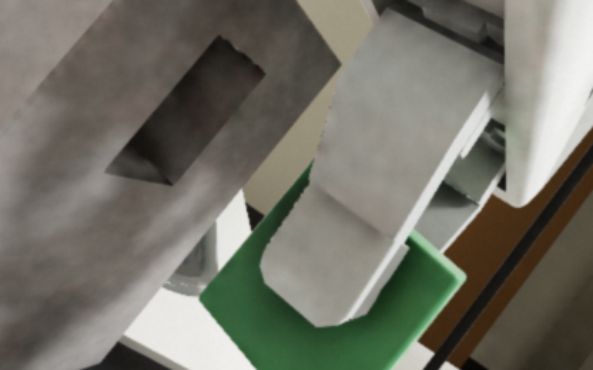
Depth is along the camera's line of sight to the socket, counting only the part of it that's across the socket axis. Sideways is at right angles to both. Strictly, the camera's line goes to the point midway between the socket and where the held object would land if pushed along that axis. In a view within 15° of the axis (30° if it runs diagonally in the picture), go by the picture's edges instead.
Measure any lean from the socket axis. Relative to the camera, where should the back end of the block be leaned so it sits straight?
Away from the camera
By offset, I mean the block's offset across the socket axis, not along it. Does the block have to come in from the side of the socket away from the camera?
Yes
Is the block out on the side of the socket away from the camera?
Yes
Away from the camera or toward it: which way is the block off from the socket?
away
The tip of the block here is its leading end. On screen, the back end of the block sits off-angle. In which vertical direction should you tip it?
Up
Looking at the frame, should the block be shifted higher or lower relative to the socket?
Higher
